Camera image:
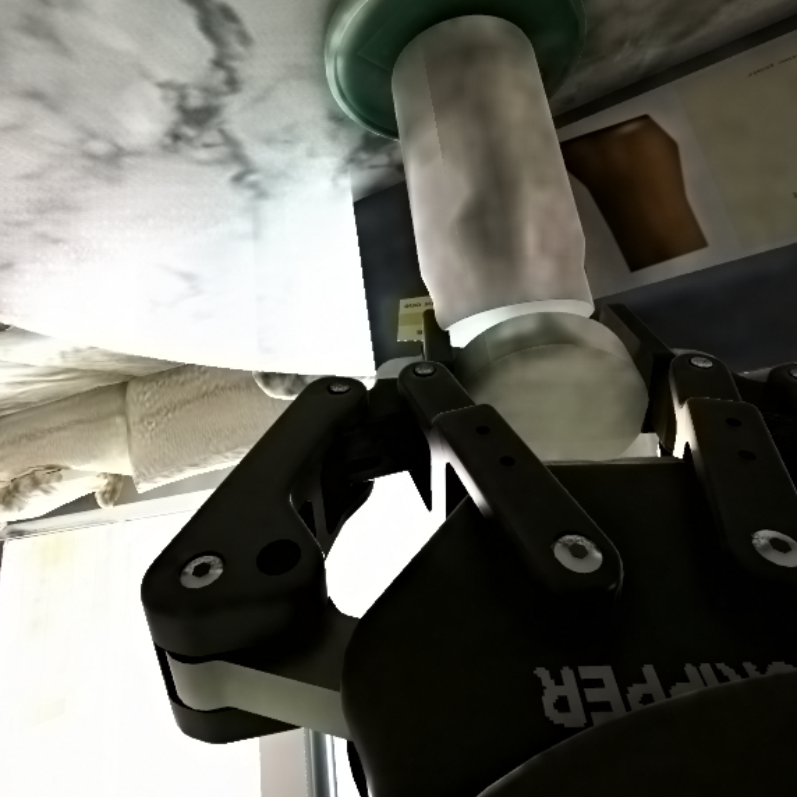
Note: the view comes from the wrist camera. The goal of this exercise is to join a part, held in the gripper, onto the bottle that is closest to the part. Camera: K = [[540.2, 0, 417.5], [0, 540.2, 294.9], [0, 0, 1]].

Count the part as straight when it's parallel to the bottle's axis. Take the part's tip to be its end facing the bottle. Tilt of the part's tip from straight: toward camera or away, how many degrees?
Away, 38°

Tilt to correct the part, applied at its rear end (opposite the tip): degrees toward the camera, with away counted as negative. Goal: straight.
-38°

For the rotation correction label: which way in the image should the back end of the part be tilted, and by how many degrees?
Left, 3°

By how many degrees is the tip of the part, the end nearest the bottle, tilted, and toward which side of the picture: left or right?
3° to the left

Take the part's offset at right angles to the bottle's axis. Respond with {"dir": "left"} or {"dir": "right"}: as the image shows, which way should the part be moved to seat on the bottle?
{"dir": "left"}
